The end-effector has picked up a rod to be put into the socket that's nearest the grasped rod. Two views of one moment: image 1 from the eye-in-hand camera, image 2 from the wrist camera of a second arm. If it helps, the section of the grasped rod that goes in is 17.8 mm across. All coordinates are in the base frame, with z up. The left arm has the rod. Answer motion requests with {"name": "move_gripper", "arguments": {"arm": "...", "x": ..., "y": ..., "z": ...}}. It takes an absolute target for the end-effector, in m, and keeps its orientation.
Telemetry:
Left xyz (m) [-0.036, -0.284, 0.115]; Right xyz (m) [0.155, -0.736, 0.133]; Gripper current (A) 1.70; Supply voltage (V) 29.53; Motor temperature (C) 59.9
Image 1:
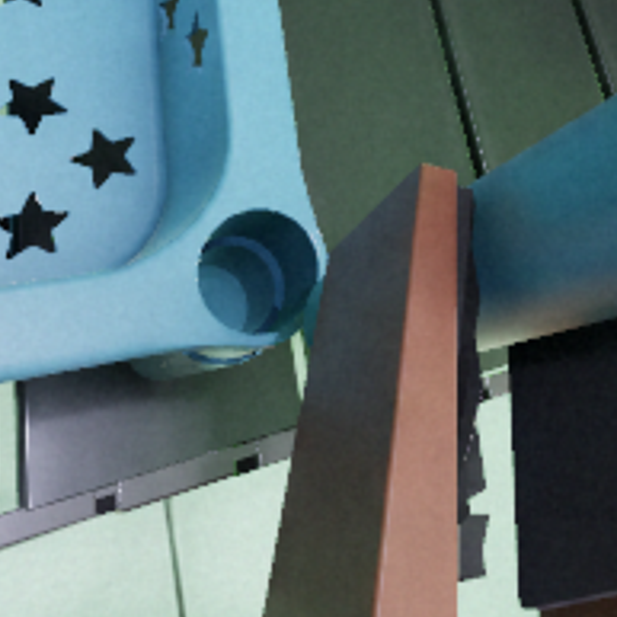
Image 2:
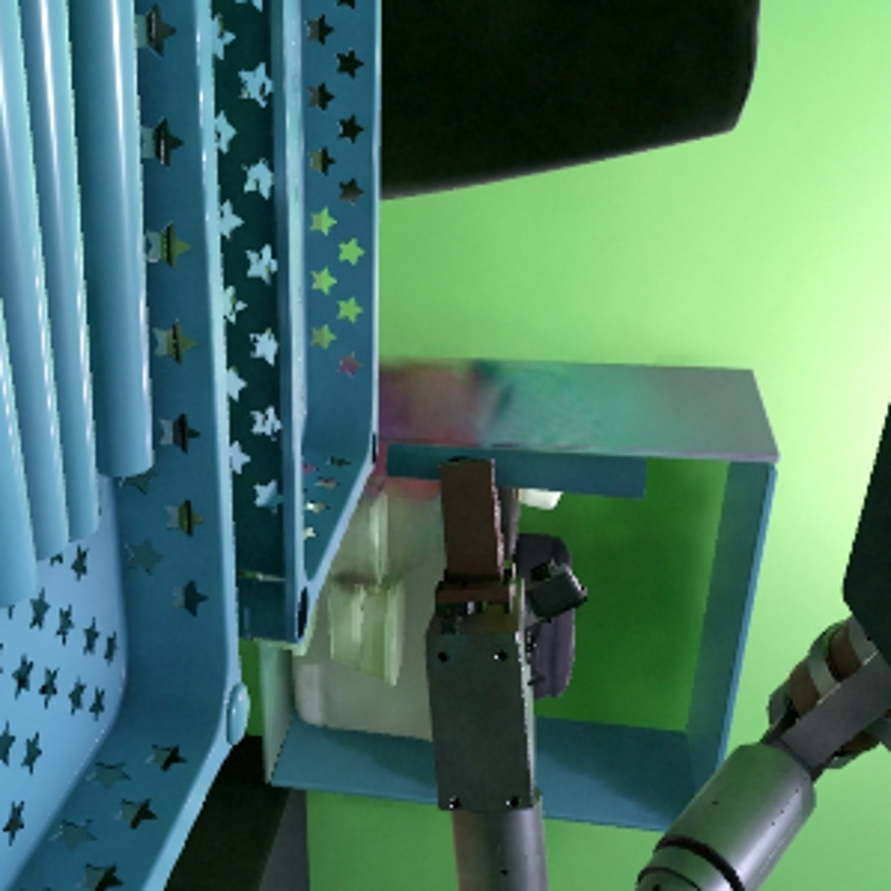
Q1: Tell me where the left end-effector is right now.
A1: [-0.036, -0.284, 0.115]
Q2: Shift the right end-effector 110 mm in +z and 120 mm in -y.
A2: {"name": "move_gripper", "arguments": {"arm": "right", "x": 0.155, "y": -0.856, "z": 0.243}}
